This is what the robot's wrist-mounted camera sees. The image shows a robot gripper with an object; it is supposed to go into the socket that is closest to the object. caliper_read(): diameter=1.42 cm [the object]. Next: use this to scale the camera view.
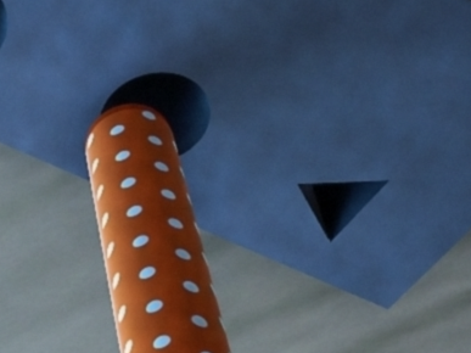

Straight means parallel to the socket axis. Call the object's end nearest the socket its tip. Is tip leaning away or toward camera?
away
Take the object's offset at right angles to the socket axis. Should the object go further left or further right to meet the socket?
right
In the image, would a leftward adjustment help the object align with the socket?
No
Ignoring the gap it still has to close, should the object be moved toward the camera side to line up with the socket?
No
